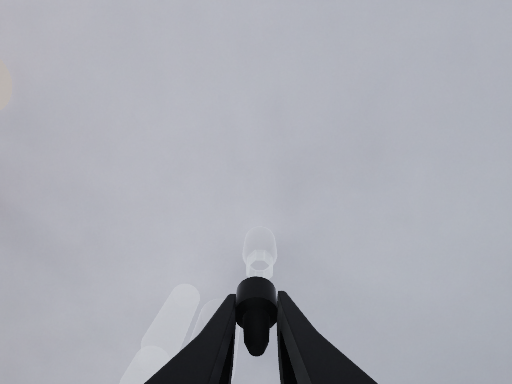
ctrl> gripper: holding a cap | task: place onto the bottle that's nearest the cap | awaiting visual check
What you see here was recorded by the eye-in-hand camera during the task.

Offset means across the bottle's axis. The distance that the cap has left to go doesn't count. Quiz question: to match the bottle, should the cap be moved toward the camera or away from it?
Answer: Toward it
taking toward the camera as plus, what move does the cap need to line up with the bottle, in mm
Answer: +5.9 mm
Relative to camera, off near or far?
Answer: Far
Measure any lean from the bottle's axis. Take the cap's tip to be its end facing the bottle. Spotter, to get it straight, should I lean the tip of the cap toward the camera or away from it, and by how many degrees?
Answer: Away from the camera, 9.6°
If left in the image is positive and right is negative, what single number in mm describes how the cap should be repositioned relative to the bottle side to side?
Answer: -1.4 mm
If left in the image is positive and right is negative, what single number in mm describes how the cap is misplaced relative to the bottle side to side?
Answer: +1.4 mm
